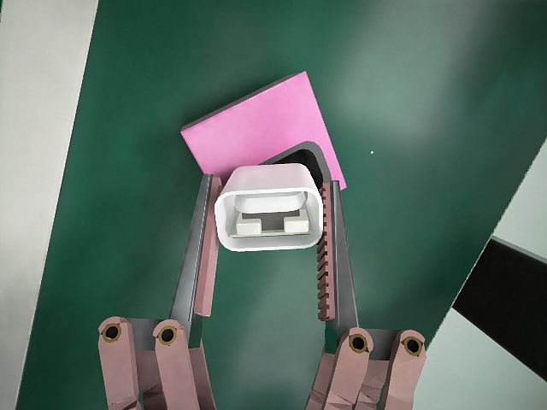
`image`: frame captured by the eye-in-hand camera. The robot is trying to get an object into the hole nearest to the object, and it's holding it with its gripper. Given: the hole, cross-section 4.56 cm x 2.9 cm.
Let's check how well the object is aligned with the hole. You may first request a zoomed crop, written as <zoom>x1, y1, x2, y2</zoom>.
<zoom>180, 80, 380, 280</zoom>
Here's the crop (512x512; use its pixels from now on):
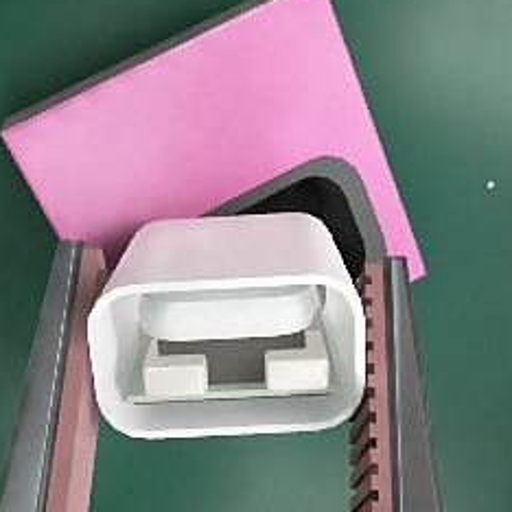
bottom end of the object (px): (232, 274)
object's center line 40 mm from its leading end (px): (228, 346)
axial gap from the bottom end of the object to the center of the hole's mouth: 7.9 mm
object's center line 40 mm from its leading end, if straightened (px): (290, 336)
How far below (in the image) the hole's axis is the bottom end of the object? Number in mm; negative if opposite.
-0.8
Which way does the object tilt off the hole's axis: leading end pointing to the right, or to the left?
right
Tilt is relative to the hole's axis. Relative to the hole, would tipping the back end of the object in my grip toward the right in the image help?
Yes
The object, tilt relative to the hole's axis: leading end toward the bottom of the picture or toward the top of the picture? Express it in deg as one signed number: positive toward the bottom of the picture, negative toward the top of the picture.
-2.1
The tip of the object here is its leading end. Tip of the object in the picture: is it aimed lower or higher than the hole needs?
higher
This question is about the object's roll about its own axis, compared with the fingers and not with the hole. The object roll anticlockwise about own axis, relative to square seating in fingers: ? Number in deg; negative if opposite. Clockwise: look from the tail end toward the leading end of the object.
6.4
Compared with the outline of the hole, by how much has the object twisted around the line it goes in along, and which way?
Clockwise, 20.7°.
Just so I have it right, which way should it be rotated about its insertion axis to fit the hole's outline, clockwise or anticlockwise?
Anticlockwise
